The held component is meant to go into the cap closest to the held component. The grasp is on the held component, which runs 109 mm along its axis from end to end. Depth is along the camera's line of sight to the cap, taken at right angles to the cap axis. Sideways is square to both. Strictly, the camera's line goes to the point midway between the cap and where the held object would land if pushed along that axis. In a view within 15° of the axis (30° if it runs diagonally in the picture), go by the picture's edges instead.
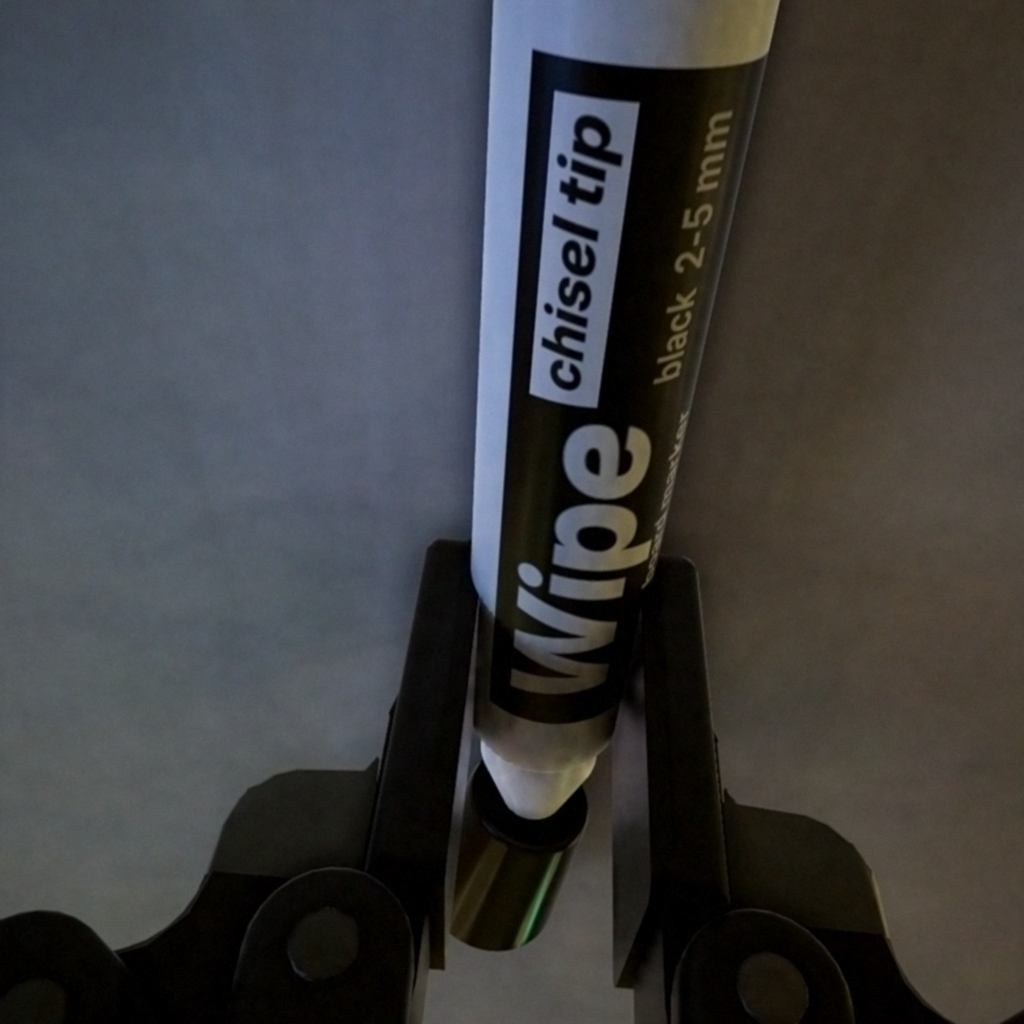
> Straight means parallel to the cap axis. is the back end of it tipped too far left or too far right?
left
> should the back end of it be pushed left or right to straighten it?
right
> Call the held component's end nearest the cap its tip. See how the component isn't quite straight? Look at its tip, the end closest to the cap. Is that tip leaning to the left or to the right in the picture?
Right
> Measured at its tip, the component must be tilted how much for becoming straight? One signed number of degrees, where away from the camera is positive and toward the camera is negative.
-7°
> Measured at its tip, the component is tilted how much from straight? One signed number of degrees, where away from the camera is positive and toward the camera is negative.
+7°
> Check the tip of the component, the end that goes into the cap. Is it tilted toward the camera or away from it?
Away from it
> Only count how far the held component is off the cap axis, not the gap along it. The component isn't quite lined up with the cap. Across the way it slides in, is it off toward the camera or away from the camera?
toward
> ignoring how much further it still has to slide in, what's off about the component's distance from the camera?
it's too close
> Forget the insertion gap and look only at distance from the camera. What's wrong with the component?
Too close to the camera.
